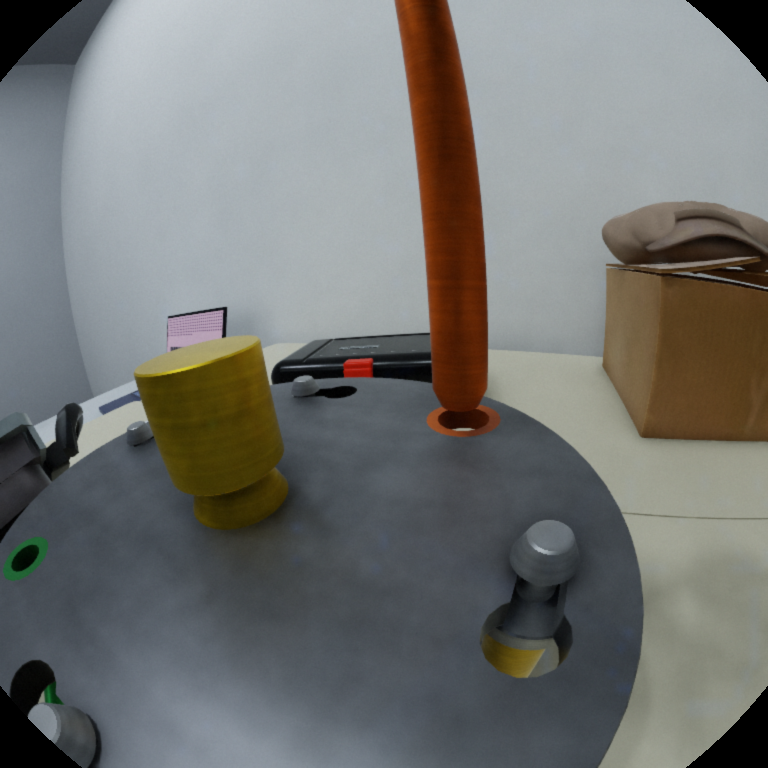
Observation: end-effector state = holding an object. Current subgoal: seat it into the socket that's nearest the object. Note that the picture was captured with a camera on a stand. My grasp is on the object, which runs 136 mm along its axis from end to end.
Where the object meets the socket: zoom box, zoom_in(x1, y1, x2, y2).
zoom_in(330, 150, 660, 480)
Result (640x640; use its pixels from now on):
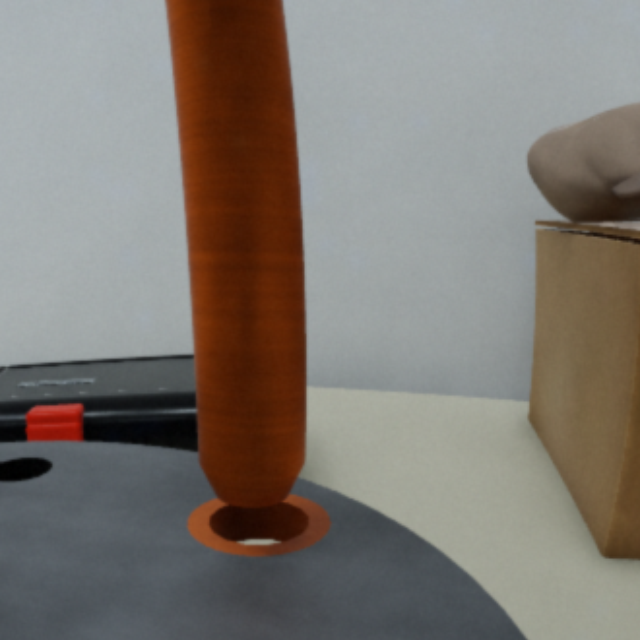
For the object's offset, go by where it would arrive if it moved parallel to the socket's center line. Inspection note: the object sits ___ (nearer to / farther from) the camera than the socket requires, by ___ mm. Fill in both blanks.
Nearer to, 5.1 mm
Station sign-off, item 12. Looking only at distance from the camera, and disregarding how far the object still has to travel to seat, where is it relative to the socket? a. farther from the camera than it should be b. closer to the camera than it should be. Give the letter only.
b
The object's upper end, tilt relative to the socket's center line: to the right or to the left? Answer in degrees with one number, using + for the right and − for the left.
1
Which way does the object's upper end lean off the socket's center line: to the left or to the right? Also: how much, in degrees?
1° right
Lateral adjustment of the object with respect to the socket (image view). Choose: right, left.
Right
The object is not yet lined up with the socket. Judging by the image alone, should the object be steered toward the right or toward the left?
Toward the right
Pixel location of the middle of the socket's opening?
(258, 520)
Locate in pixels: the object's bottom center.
(252, 491)
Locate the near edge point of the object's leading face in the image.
(252, 510)
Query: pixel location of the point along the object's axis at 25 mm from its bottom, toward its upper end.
(246, 268)
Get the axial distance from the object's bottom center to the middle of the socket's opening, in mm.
6.2
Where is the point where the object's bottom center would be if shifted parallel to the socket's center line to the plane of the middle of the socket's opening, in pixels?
(252, 540)
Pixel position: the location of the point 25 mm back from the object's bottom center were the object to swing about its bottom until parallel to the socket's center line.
(243, 268)
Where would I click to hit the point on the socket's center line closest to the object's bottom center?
(258, 474)
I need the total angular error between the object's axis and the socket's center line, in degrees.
1
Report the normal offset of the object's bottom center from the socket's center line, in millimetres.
5.2
